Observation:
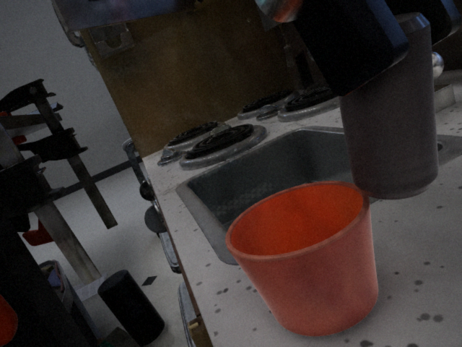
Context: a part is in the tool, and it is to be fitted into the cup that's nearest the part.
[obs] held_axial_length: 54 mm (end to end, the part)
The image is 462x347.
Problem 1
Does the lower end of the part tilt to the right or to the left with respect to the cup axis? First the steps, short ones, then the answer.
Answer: Lower end at [394, 182]
30 mm back along its center line: [384, 101]
If it were straight, that would be at [371, 102]
The difference has a component of 11.2 px to the right
At about 3.31 px/mm, that's 11.2 / 3.31 = 3.4 mm
Its top leans asin(3.4 / 30) = 7° that way, so its lower end points to the left
=> Left

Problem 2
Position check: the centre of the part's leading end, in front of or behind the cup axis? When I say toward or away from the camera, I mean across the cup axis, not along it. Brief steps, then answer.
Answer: Lower end at [394, 182], cup at [292, 214]
Gap along the axis ≈ 3.1 mm
Pushed straight in, it lands at [396, 190]
Its miss has a component of 5.0 px toward the viewer
Scale that way ≈ 1.16 px/mm
Offset = 5.0 / 1.16 = 4.3 mm
=> In front

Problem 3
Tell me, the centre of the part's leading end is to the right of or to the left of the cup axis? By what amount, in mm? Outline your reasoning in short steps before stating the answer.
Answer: Lower end at [394, 182], cup at [292, 214]
Gap along the axis ≈ 3.1 mm
Pushed straight in, it lands at [396, 190]
Its miss has a component of 105.7 px to the right
Scale that way ≈ 2.75 px/mm
Offset = 105.7 / 2.75 = 38.4 mm
=> 38.4 mm right

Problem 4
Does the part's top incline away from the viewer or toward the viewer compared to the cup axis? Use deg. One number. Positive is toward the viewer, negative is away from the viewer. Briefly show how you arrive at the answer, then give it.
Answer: Lower end at [394, 182]
30 mm back along its center line: [384, 101]
If it were straight, that would be at [371, 102]
The difference has a component of 2.5 px toward the viewer
At about 0.84 px/mm, that's 2.5 / 0.84 = 3.0 mm
Its top leans asin(3.0 / 30) = 6° that way, so its lower end points away from the viewer
=> +6
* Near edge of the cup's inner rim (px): [293, 250]
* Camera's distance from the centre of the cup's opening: 14.4 cm
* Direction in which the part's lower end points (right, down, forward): [0.28, 0.88, 0.38]
